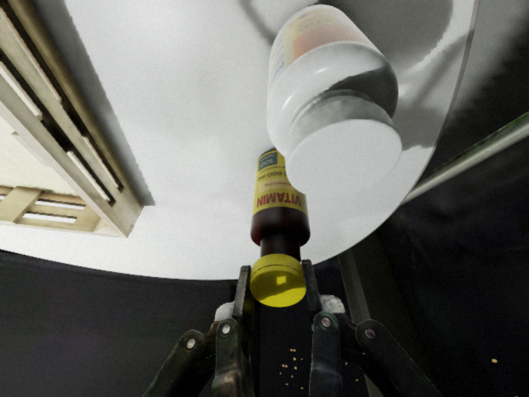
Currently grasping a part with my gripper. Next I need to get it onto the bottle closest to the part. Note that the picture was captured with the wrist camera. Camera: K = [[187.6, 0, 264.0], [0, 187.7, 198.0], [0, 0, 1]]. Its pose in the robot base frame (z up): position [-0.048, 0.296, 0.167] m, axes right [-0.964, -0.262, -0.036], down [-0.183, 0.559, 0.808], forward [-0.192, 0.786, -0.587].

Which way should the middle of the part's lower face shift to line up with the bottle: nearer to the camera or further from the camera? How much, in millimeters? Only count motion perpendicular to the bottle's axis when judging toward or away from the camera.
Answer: Unclear from this view: probably between 4.0 mm nearer and 7.0 mm further. I'd look again from closer, or from another side.
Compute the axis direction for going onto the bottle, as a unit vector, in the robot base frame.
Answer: [0.00, 0.00, -1.00]
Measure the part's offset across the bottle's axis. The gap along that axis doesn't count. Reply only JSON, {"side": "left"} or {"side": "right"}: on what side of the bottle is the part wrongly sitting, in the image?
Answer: {"side": "left"}
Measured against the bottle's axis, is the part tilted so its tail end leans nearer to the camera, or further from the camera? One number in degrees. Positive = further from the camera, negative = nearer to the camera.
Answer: -26
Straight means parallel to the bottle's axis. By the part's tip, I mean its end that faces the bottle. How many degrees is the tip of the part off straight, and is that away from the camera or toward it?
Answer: 26°, away from the camera
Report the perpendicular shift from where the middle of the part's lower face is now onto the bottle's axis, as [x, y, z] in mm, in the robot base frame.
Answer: [-1.8, -1.0, 0.0]
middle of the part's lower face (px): (277, 273)
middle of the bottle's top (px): (280, 260)
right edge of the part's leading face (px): (304, 273)
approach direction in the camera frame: [0.04, -0.81, 0.59]
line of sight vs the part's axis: 49°
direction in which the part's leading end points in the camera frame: [0.06, -0.47, 0.88]
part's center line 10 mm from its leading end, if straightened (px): (277, 287)
